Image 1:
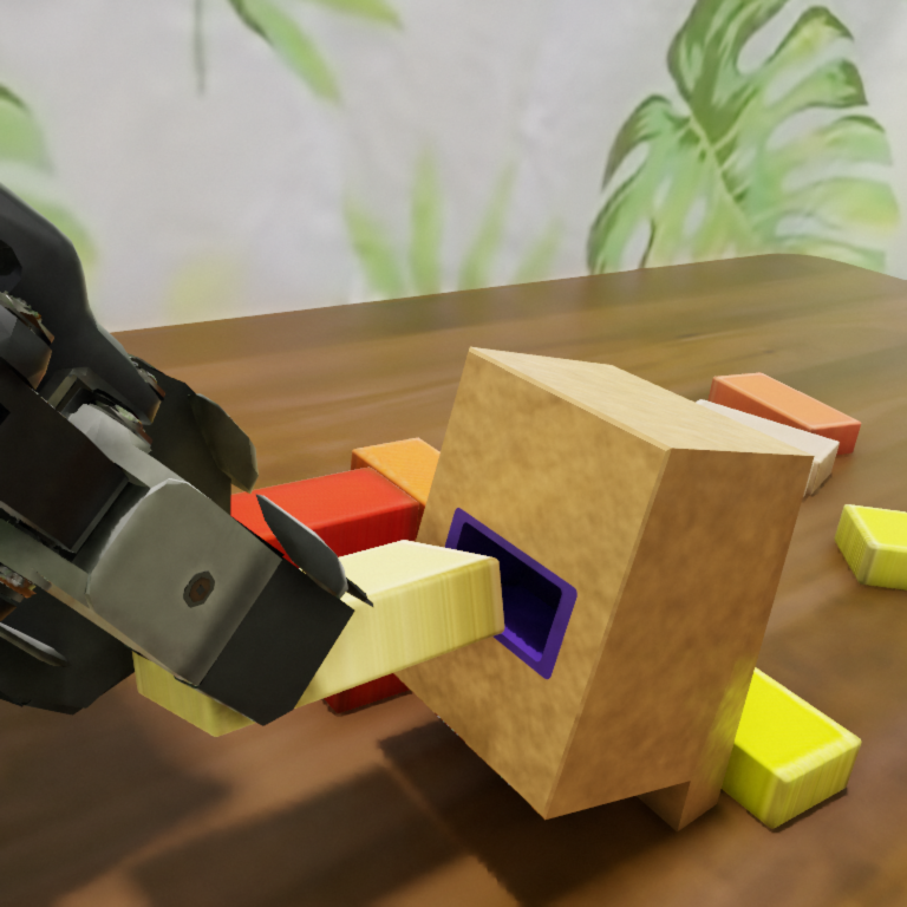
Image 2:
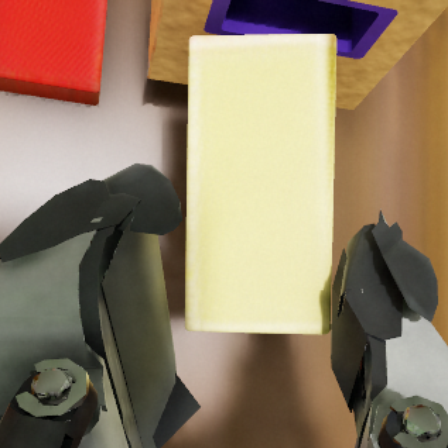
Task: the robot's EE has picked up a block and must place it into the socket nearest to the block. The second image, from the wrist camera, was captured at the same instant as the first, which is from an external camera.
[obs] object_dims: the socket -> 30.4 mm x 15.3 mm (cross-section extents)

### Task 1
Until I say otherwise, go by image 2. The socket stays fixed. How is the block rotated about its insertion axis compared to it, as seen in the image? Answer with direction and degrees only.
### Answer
counterclockwise 19 degrees
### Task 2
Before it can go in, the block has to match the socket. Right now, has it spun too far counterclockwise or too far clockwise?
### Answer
counterclockwise
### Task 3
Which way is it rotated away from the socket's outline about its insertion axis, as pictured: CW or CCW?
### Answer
CCW
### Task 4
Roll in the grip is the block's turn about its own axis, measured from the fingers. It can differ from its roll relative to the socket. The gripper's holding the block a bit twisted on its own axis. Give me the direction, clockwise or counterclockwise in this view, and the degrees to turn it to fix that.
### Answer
Clockwise, 3°
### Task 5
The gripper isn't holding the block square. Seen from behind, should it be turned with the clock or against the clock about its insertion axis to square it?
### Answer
It should be turned with the clock.
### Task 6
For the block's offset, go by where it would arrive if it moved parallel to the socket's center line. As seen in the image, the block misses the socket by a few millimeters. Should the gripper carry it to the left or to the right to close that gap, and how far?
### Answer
To the right, 7.1 mm
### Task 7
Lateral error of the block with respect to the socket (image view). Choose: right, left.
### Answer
Left
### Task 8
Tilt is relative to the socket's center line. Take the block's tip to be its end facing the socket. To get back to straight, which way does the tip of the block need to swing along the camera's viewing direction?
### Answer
Away from the camera
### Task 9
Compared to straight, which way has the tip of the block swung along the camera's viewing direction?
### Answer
Toward the camera
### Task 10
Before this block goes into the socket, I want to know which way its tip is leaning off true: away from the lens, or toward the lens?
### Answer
Toward the lens
